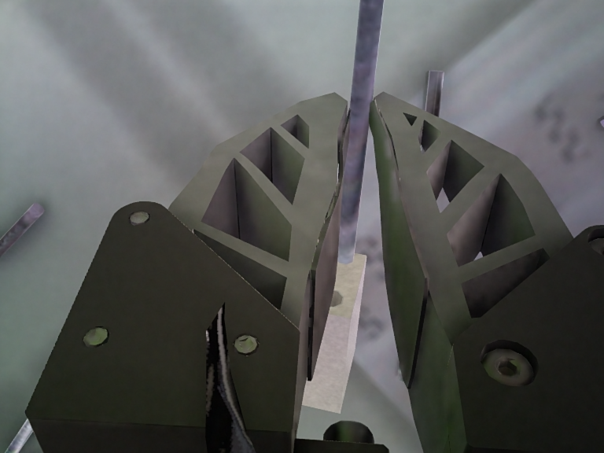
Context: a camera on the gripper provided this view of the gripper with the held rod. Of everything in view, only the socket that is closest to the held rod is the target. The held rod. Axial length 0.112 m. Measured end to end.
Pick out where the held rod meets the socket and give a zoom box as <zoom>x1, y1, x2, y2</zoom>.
<zoom>260, 140, 470, 350</zoom>
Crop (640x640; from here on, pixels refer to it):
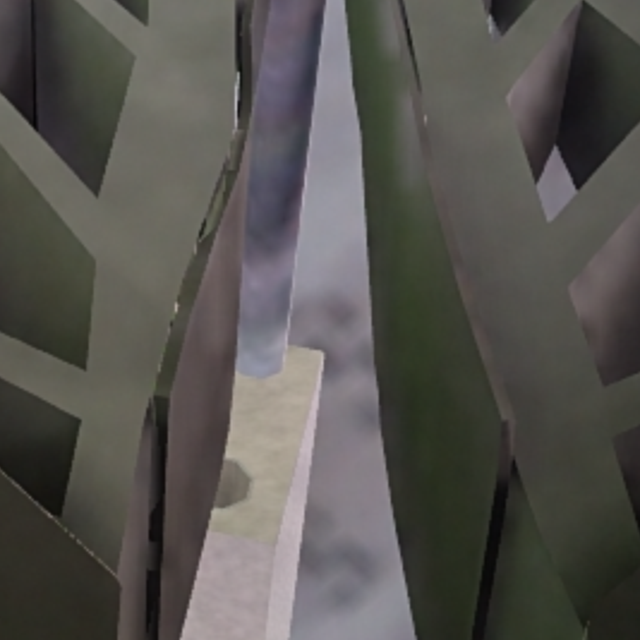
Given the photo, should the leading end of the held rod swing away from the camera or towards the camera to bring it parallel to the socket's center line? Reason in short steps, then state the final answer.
Leading end at x=256, y=359
30 mm back along its center line: x=290, y=47
If it were straight, that would be at x=285, y=60
The difference has a component of 13.2 px away from the camera
At about 7.77 px/mm, that's 13.2 / 7.77 = 1.7 mm
Its rear end leans asin(1.7 / 30) = 3° that way, so its leading end points towards the camera
So: away
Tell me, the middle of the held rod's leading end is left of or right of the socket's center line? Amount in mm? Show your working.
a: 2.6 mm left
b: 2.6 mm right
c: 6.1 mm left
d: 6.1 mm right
Leading end at x=256, y=359, socket at x=216, y=482
Gap along the axis ≈ 18.0 mm
Pushed straight in, it lands at x=242, y=507
Its miss has a component of 28.8 px right
Scale that way ≈ 11.25 px/mm
Offset = 28.8 / 11.25 = 2.6 mm
So: b
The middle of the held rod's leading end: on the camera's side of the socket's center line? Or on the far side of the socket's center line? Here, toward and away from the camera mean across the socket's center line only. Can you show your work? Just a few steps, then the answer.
Leading end at x=256, y=359, socket at x=216, y=482
Gap along the axis ≈ 18.0 mm
Pushed straight in, it lands at x=242, y=507
Its miss has a component of 22.1 px towards the camera
Scale that way ≈ 8.28 px/mm
Offset = 22.1 / 8.28 = 2.7 mm
So: camera's side
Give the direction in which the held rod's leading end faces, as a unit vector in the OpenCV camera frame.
[-0.04, 0.79, 0.61]
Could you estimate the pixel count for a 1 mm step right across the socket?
11.2
